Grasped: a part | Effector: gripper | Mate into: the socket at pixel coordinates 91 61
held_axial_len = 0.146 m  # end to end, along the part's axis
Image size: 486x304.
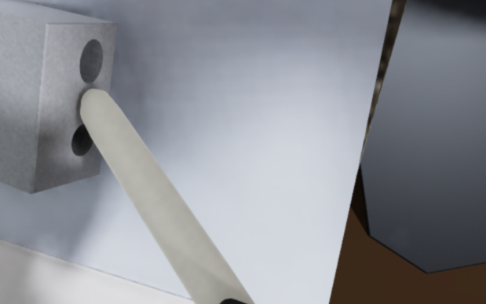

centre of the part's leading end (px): (89, 98)
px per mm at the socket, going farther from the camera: 2.2
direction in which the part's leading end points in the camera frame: [-0.47, -0.59, 0.65]
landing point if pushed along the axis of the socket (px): (84, 97)
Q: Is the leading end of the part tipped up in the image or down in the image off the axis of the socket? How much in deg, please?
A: up, 24°
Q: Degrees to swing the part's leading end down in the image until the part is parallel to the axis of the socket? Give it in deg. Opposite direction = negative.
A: 24
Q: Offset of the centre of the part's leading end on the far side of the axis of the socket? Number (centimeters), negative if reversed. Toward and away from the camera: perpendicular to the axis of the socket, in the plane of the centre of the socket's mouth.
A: 0.10
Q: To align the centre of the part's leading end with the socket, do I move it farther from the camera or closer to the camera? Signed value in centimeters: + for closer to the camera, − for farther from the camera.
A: 0.10
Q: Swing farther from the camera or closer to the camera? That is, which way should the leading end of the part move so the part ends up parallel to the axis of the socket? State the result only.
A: closer
